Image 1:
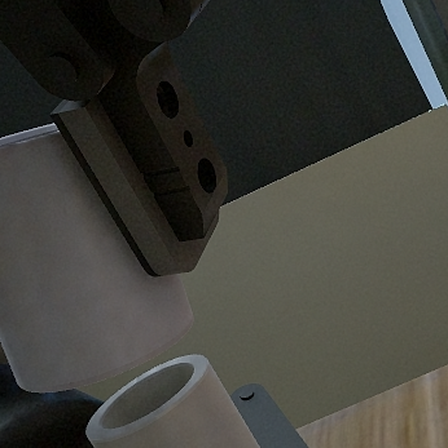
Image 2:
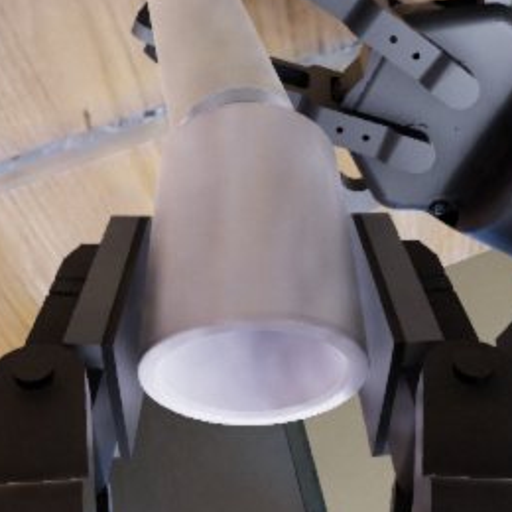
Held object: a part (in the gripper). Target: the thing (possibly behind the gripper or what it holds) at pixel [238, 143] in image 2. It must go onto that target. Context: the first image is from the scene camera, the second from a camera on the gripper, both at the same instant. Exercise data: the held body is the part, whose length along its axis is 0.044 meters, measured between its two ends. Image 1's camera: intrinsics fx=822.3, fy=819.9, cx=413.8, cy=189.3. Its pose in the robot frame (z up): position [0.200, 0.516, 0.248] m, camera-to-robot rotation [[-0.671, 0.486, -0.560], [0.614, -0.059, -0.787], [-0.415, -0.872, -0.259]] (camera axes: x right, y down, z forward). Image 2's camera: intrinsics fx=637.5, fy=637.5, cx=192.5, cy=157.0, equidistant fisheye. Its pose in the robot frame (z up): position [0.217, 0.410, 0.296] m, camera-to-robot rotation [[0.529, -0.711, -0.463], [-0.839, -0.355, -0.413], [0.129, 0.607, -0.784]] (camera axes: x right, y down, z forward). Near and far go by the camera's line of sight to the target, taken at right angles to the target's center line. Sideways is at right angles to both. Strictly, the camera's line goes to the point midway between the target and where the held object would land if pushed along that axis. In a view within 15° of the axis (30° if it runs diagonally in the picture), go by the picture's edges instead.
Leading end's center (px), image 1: (108, 348)
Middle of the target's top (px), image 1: (147, 393)
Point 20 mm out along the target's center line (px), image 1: (96, 311)
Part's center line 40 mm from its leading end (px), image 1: (37, 153)
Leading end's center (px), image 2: (248, 171)
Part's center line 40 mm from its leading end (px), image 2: (253, 358)
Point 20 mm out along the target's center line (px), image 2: (258, 207)
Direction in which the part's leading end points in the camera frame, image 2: [0.04, -0.68, 0.73]
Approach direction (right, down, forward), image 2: [-0.13, -0.61, 0.78]
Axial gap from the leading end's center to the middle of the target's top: 12.9 mm
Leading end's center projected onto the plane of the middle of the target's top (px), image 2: (235, 132)
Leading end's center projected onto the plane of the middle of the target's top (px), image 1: (142, 401)
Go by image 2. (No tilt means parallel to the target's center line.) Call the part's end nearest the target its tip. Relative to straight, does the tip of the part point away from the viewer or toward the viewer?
toward
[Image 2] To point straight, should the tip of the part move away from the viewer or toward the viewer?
away
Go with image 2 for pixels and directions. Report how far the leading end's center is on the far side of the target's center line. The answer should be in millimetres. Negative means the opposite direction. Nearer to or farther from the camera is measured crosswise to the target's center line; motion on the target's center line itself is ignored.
-2.9
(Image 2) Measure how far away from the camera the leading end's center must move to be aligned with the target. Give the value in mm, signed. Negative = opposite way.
2.9
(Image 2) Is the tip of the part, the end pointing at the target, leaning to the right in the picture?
Yes
